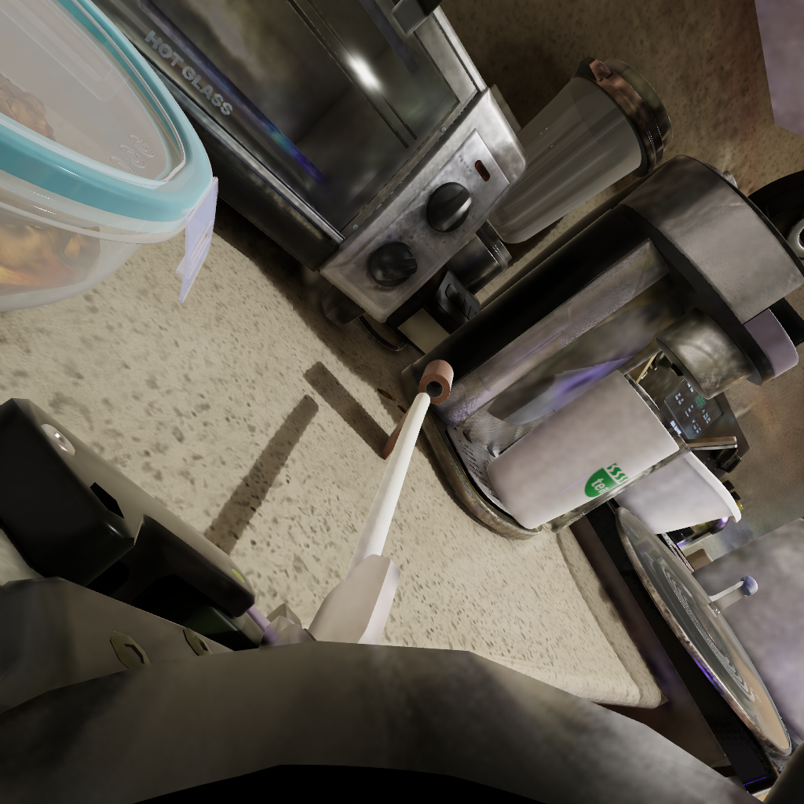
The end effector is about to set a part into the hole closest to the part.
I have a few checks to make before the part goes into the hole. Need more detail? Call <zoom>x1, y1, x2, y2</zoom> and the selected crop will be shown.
<zoom>380, 340, 480, 440</zoom>
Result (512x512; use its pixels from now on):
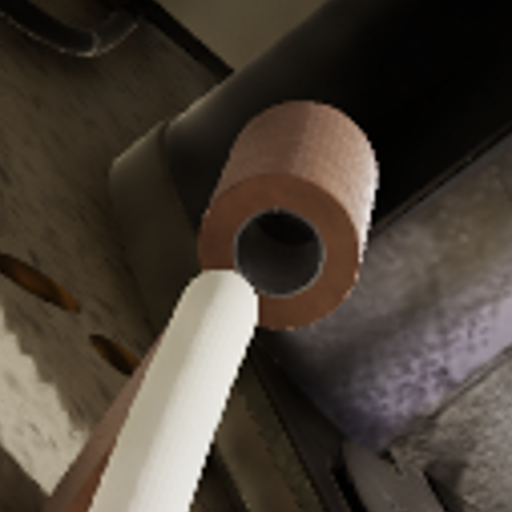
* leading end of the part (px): [222, 302]
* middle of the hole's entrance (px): [278, 252]
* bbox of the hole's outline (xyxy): [236, 211, 321, 294]
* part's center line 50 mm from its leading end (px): [148, 453]
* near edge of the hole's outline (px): [291, 213]
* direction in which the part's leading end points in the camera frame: [0.20, -0.34, 0.92]
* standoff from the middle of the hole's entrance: 13.9 mm
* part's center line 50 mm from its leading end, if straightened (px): [175, 439]
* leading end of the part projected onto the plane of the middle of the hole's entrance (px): [233, 271]

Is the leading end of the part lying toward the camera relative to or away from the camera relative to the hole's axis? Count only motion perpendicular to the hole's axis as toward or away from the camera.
away

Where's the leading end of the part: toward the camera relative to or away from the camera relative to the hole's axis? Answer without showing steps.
away

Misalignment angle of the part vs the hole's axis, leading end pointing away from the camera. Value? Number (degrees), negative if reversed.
-3
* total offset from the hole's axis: 6.6 mm
